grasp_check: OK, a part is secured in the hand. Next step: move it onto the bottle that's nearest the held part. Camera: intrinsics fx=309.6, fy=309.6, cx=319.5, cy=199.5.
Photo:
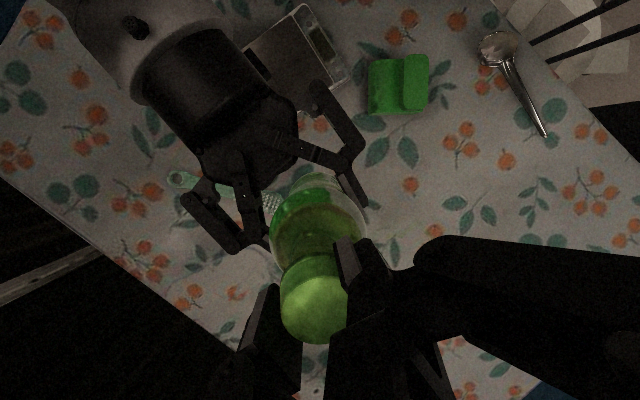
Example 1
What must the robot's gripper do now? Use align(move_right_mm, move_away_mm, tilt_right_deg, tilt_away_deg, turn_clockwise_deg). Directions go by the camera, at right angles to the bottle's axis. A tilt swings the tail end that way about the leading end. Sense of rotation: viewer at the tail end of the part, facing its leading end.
align(-0.3, 2.6, -7, -10, 0)
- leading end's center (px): (318, 284)
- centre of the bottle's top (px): (317, 272)
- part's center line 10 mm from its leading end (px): (321, 300)
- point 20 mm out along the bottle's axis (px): (317, 292)
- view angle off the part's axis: 35.9°
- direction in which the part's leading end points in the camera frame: [-0.12, -0.34, 0.93]
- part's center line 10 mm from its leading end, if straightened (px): (317, 296)
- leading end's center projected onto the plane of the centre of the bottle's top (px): (318, 267)
